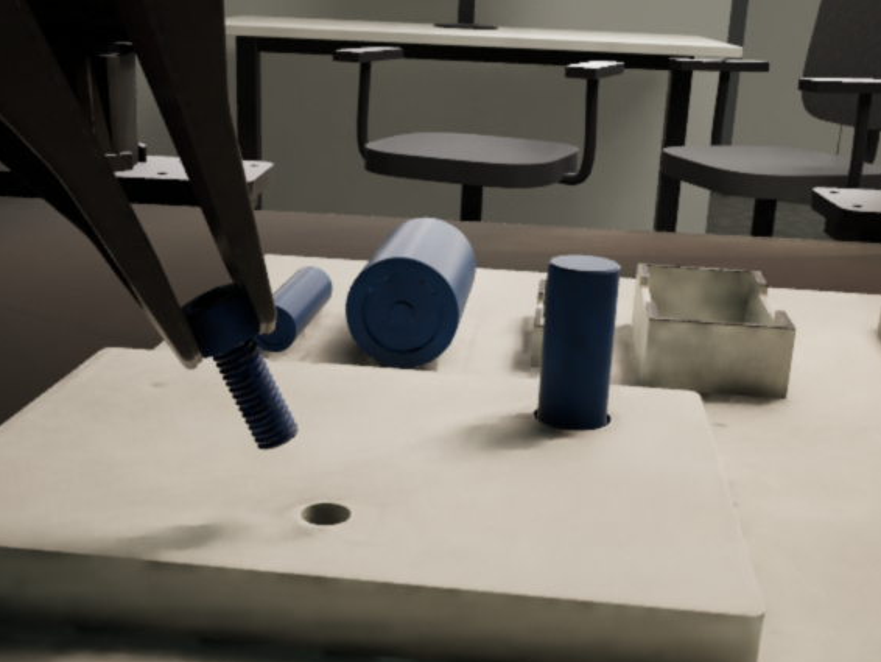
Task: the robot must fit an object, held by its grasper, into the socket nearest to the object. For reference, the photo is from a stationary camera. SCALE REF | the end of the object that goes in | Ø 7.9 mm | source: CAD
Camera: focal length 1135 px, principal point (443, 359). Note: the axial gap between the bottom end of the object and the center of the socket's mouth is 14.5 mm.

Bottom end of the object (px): (278, 438)
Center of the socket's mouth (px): (325, 513)
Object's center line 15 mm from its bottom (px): (241, 365)
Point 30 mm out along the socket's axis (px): (326, 355)
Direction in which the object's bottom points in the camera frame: [0.37, 0.86, 0.36]
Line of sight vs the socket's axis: 64°
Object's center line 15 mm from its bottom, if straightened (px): (278, 357)
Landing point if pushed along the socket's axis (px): (279, 513)

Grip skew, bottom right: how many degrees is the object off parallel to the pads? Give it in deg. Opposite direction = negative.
2

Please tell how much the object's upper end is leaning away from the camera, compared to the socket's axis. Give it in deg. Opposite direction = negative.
-1

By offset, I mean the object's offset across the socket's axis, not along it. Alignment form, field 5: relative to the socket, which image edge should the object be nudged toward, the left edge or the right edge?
Right edge

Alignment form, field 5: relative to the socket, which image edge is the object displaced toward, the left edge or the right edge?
Left edge

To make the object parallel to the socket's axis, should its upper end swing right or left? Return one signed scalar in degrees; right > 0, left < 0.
24

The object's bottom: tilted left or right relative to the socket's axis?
Right
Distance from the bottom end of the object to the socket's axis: 8.2 mm
